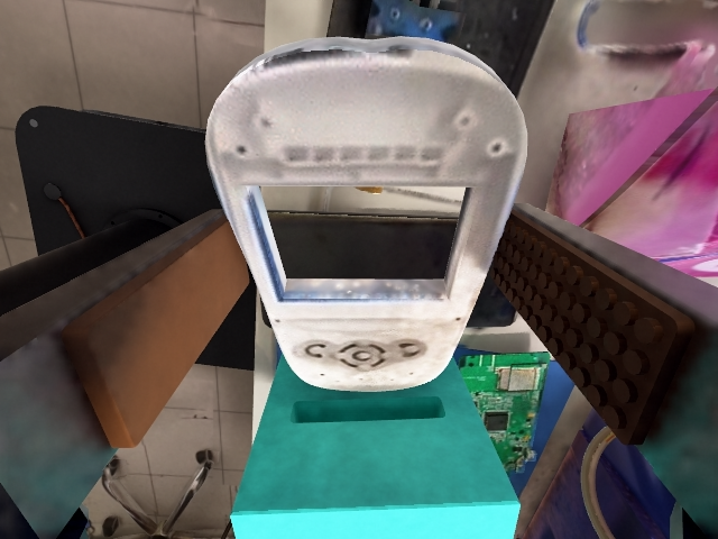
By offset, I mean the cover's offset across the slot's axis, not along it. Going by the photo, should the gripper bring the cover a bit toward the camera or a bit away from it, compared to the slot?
A bit toward the camera, 7 mm.

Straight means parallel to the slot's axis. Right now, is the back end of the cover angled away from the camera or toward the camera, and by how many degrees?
Toward the camera, 24.4 degrees

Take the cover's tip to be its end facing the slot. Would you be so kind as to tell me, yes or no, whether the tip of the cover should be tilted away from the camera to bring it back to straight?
No

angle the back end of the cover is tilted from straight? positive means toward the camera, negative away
+24.4°

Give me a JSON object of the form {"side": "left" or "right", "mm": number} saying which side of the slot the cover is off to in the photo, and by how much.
{"side": "right", "mm": 1}

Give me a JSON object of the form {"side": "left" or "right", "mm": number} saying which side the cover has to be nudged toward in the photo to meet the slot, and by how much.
{"side": "left", "mm": 1}

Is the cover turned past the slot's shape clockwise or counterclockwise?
clockwise

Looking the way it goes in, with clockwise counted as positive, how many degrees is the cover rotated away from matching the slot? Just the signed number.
+1.7
